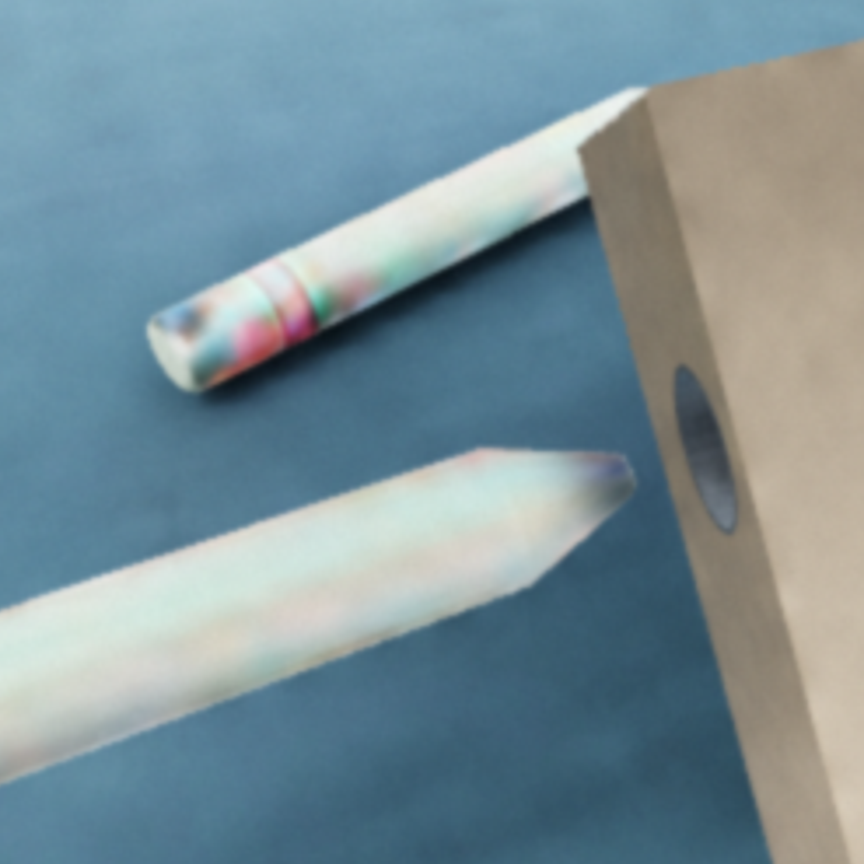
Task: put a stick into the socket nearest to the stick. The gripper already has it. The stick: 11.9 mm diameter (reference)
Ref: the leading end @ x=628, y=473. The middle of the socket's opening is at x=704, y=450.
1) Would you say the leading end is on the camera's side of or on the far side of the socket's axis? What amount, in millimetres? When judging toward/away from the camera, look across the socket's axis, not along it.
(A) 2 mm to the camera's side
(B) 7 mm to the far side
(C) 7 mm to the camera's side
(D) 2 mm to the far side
D
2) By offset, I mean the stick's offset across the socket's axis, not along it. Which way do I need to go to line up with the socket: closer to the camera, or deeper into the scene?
Closer to the camera.
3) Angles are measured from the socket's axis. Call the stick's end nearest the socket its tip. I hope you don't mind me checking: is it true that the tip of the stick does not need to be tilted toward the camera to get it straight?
No
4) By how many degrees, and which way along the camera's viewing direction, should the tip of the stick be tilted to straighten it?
4° toward the camera
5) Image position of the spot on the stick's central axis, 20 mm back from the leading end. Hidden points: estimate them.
x=400, y=554
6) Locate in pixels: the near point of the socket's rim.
x=723, y=444
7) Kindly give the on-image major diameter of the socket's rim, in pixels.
161
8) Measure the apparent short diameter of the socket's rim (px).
37
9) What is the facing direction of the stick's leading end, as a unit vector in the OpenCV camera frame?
[0.86, -0.33, 0.38]
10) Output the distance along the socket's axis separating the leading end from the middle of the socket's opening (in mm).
6
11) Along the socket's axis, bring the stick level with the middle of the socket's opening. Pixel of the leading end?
x=698, y=452
